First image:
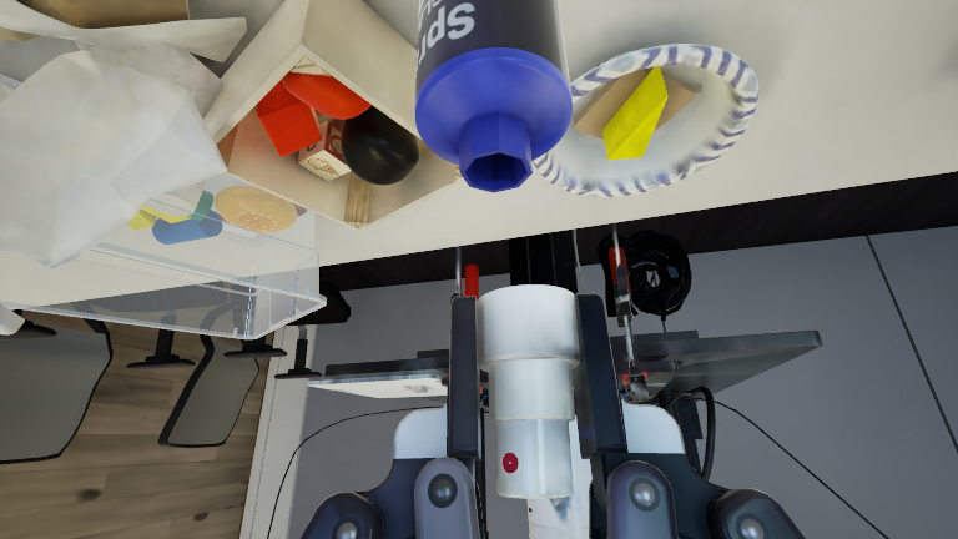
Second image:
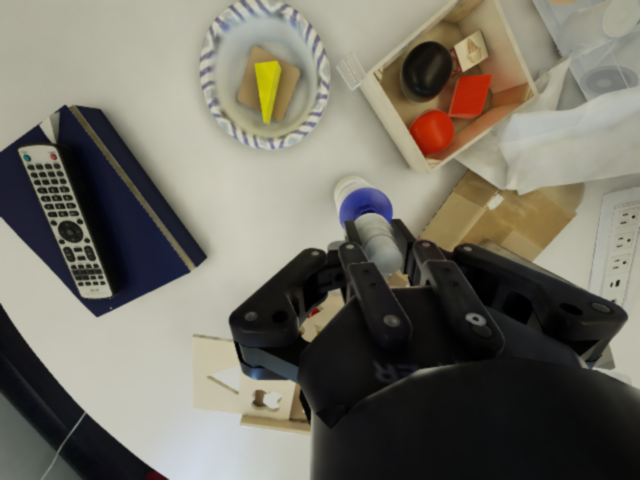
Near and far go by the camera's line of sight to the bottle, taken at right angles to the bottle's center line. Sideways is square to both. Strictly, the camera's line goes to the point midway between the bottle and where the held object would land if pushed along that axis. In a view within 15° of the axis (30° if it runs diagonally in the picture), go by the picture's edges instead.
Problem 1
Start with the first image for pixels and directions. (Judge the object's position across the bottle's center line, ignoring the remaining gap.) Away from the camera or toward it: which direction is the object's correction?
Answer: Toward the camera.
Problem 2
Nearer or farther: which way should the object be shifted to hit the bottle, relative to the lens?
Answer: Nearer
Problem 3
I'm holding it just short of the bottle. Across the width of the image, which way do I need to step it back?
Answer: To the left.
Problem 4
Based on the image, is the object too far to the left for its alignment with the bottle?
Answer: No
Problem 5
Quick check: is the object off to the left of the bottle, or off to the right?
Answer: It's off to the right.
